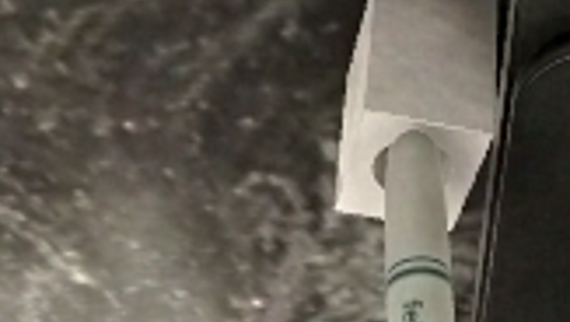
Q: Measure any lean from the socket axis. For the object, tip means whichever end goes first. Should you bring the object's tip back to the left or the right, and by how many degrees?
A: The right, 5°
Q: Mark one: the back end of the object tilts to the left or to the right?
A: right
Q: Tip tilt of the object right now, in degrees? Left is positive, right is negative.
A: +5°
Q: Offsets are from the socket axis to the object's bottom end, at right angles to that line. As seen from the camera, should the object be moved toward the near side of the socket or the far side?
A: far
